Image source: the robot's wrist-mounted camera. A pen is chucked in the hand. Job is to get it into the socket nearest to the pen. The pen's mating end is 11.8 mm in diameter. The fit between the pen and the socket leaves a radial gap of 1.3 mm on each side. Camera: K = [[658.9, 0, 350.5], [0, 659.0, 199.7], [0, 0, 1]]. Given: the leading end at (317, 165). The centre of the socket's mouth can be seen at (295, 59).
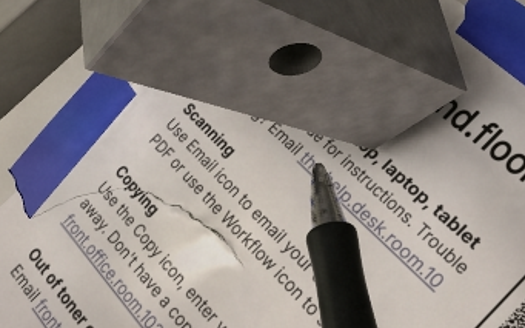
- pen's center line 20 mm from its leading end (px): (332, 239)
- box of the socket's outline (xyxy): [268, 43, 322, 75]
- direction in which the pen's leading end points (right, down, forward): [-0.19, -0.86, 0.47]
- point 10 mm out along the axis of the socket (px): (302, 91)
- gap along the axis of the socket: 33.2 mm
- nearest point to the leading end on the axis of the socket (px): (319, 172)
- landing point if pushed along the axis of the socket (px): (294, 51)
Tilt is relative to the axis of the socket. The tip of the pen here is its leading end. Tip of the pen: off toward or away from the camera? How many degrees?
Away, 6°
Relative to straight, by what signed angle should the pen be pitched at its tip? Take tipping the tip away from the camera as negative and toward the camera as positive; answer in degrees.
+6°
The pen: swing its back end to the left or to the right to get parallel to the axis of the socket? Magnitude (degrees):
1° right
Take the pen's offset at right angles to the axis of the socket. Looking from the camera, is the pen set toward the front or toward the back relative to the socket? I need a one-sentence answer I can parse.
It is set toward the front.
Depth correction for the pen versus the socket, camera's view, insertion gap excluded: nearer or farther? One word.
farther
